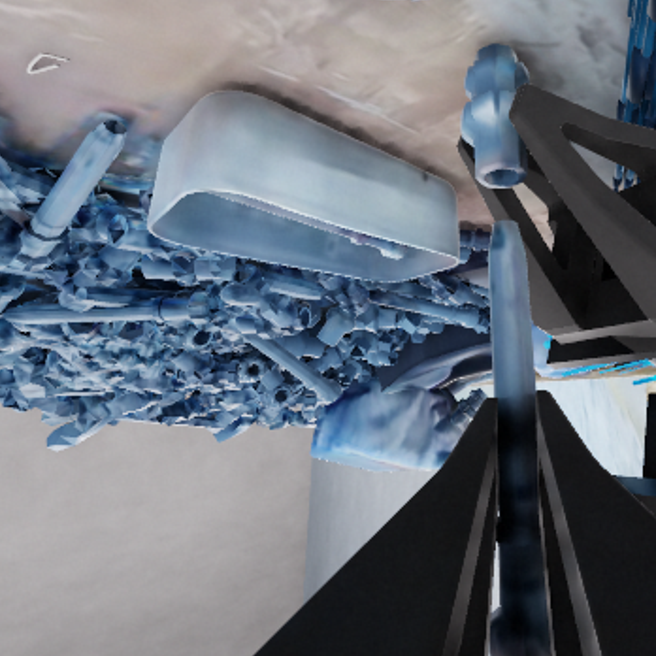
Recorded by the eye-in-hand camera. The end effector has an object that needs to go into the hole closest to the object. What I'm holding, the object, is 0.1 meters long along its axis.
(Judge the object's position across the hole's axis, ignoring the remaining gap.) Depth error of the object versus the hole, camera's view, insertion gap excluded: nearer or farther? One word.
nearer
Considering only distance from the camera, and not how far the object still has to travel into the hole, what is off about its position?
It is too close to the camera
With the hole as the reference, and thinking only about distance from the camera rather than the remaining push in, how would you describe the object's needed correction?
Further from the camera
